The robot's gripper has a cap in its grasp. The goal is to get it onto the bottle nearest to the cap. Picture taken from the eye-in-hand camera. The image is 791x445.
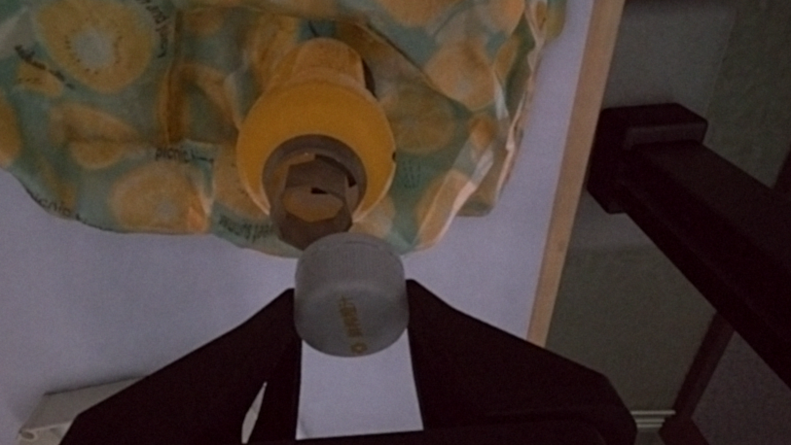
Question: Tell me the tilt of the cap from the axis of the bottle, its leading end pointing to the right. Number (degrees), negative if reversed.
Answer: -2
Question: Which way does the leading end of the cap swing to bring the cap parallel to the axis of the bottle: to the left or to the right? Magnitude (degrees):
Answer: 2° right
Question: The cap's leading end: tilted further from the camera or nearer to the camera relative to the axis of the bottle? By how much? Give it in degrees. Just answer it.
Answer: 7° nearer
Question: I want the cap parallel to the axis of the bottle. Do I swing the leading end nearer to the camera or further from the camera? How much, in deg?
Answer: 7° further
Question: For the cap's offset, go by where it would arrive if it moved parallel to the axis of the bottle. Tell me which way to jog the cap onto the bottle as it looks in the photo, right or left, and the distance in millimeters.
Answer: Left, 11.8 millimeters
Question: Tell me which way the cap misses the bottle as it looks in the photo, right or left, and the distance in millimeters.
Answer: Right, 11.8 millimeters
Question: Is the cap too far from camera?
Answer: Yes
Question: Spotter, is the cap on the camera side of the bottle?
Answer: No
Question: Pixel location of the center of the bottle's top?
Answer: (311, 219)
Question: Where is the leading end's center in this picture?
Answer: (349, 271)
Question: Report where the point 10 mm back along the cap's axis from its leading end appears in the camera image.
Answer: (350, 298)
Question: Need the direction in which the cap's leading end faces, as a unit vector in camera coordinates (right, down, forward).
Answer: [-0.06, -0.62, 0.78]
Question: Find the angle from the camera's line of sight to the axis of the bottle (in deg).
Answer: 33
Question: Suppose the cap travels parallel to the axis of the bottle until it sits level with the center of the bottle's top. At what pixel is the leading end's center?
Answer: (348, 240)
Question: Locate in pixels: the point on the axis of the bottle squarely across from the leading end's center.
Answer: (308, 250)
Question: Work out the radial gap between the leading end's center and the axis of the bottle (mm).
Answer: 13.9
